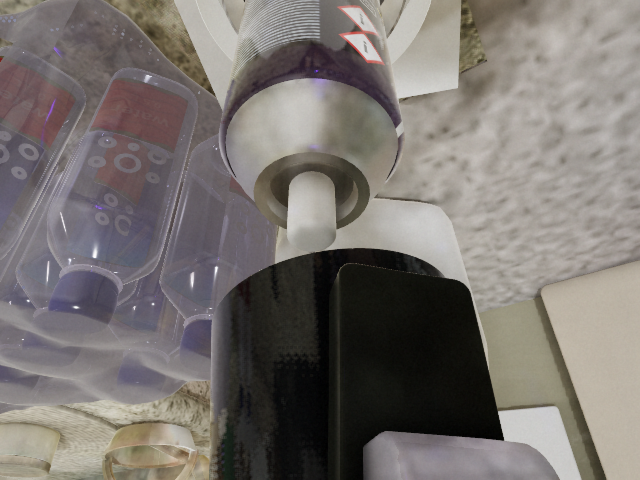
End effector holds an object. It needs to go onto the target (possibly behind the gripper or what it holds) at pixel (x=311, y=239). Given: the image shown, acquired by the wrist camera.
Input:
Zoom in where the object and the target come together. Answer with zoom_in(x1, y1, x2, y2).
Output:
zoom_in(120, 100, 470, 450)
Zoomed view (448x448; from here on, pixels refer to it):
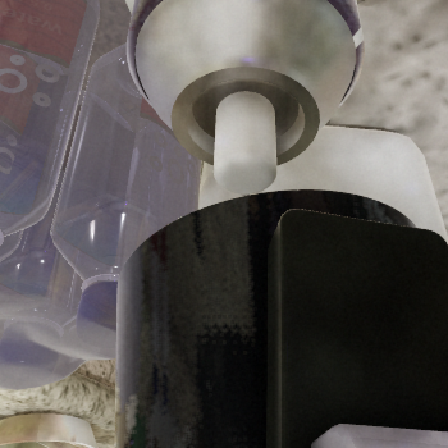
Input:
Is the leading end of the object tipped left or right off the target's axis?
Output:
Left
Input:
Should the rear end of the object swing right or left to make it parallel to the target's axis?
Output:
Left
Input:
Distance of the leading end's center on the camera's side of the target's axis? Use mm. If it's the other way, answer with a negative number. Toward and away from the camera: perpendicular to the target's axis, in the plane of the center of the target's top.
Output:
-4
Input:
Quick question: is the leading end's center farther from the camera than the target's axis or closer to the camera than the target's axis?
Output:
Farther
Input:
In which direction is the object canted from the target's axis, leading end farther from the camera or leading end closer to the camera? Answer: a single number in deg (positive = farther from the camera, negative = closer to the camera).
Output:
+1.1
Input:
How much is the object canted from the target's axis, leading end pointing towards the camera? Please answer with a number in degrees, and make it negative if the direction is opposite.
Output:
-1.1
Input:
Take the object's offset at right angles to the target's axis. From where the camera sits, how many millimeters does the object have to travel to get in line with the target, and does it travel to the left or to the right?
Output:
5 mm, to the left
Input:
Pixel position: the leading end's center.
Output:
(273, 284)
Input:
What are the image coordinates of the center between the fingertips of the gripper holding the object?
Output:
(296, 317)
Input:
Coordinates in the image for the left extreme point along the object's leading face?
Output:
(120, 302)
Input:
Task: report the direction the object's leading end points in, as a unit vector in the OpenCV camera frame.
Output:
[-0.12, -0.77, 0.63]
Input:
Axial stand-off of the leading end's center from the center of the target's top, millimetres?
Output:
20 mm
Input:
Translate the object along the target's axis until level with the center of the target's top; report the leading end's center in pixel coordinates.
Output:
(270, 190)
